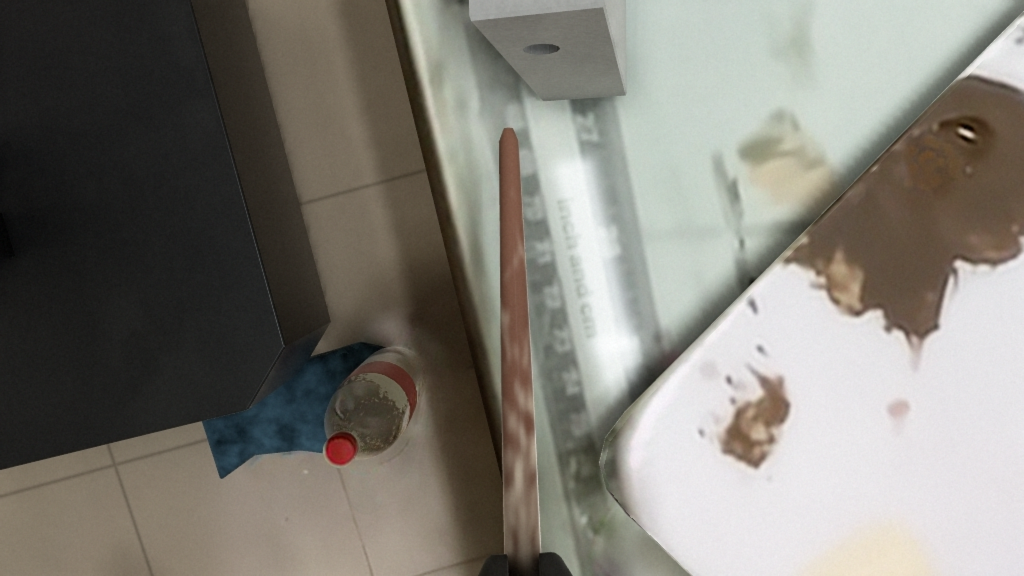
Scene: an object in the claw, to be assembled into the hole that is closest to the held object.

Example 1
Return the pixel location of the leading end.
(508, 128)

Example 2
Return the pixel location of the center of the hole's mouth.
(541, 49)

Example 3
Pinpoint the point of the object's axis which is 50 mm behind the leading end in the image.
(518, 438)

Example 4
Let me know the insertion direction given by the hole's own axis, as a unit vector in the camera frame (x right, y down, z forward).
[-0.02, -1.00, -0.08]

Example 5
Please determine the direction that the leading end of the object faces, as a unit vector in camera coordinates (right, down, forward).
[-0.03, -1.00, -0.01]

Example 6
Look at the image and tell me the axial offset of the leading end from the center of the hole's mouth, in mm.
12 mm

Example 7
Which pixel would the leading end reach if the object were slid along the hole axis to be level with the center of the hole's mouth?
(506, 51)

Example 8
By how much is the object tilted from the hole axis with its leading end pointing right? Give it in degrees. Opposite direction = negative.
-1

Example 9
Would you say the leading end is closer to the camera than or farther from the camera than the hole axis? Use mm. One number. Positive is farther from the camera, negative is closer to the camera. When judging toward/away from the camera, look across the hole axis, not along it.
1

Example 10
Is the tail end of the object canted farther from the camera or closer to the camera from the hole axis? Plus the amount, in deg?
Closer, 4 degrees

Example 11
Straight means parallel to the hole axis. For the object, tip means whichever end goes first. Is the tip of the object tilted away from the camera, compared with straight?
Yes

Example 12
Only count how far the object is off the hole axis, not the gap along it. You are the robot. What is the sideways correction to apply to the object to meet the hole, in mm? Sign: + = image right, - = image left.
+6 mm

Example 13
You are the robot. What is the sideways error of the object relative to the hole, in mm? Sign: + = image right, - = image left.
-6 mm
